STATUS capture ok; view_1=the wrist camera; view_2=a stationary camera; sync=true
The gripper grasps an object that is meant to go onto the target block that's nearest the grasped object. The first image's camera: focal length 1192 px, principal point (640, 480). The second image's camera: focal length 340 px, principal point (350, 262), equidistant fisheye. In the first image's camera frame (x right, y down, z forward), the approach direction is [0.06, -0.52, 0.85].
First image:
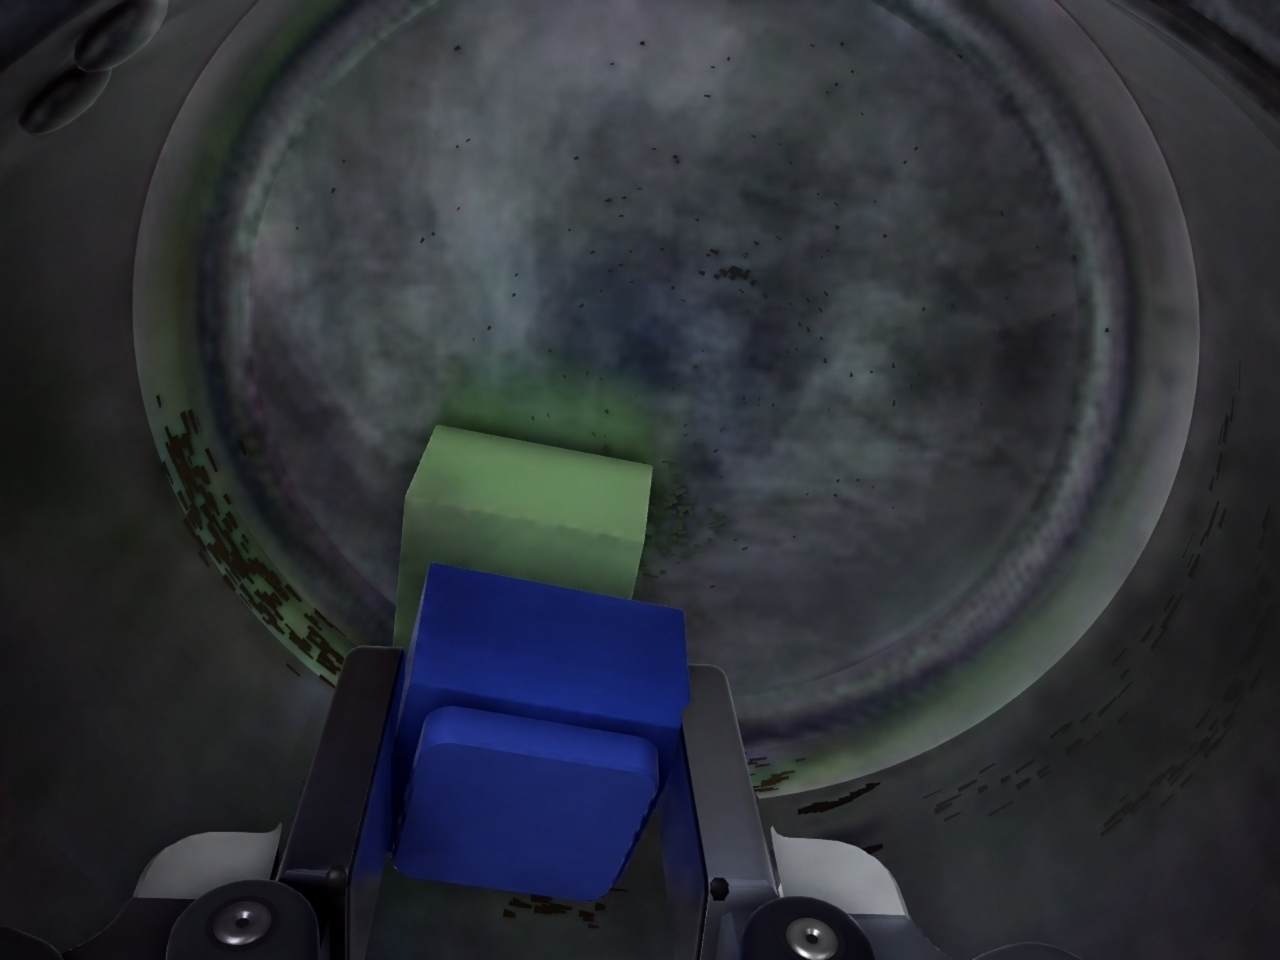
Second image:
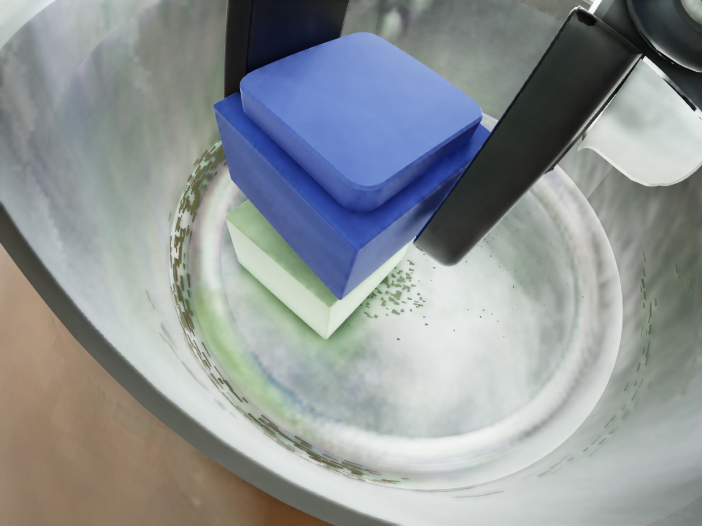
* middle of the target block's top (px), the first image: (510, 612)
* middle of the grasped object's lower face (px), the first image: (531, 670)
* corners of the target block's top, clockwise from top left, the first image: (403, 494), (646, 539), (606, 718), (387, 679)
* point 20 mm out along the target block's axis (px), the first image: (485, 713)
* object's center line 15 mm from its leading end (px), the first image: (524, 765)
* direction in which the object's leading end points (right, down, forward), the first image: [-0.02, -0.63, 0.78]
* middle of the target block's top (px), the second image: (324, 213)
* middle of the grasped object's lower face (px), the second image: (345, 187)
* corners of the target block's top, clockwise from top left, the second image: (222, 214), (322, 148), (423, 214), (330, 308)
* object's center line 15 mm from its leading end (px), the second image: (356, 132)
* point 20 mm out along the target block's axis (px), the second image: (331, 140)
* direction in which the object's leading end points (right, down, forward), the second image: [-0.12, 0.39, 0.91]
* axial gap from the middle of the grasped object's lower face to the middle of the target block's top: 11.0 mm
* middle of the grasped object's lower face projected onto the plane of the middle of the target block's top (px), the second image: (340, 223)
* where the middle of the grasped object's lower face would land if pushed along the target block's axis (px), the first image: (542, 617)
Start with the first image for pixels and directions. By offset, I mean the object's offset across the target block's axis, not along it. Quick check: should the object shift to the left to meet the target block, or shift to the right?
It should shift to the left.
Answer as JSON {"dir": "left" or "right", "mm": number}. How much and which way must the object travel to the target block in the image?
{"dir": "left", "mm": 4.3}
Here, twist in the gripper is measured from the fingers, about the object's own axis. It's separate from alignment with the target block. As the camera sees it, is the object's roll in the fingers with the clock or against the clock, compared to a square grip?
with the clock
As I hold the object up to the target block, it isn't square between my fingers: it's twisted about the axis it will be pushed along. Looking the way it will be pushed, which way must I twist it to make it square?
Counterclockwise
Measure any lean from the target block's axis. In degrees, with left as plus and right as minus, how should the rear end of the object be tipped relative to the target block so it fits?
+6°
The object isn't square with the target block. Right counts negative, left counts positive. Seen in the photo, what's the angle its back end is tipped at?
-6°
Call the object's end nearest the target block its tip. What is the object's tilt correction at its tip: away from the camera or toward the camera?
The tip needs 6° away from the camera.
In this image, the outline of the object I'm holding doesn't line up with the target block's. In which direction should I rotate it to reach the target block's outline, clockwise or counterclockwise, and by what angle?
Counterclockwise, 6°.
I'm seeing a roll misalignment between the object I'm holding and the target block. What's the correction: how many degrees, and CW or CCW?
6° CCW
